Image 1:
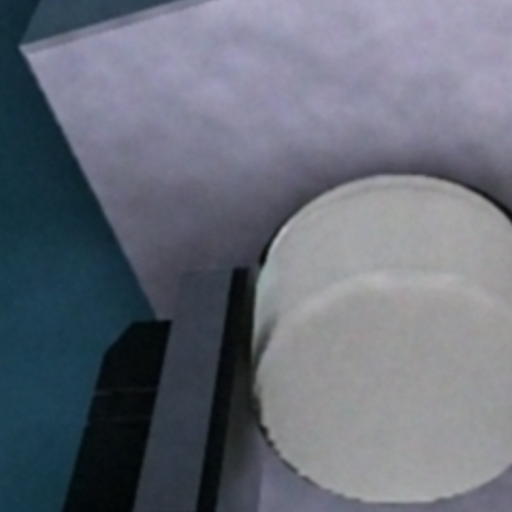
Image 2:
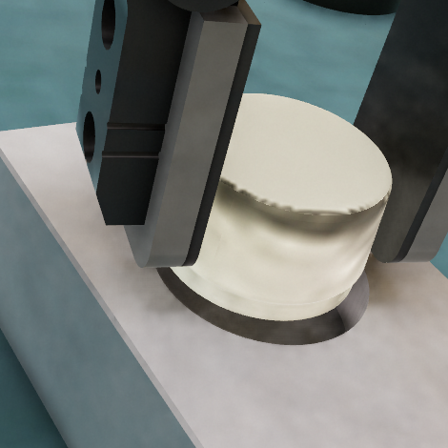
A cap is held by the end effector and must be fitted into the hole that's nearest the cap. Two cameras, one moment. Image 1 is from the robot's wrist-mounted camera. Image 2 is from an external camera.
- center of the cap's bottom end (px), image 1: (398, 288)
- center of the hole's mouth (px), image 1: (401, 300)
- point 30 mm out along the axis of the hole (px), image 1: (412, 491)
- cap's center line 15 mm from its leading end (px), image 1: (401, 374)
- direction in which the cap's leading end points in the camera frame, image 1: [-0.08, -0.50, 0.86]
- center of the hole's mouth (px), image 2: (262, 263)
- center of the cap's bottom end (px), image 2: (256, 251)
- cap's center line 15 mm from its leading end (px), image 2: (283, 170)
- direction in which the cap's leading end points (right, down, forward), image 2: [-0.24, 0.78, 0.57]
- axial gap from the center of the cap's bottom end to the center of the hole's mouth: 0.6 mm
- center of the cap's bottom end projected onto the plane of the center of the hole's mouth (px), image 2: (255, 254)
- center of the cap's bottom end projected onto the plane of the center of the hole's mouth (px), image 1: (398, 285)
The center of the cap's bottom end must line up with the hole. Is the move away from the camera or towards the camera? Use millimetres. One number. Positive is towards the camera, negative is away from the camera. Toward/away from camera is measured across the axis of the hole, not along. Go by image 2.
1.6
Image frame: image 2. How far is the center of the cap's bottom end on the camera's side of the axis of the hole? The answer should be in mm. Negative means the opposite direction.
-1.6
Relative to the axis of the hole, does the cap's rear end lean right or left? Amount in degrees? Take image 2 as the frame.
left, 1°
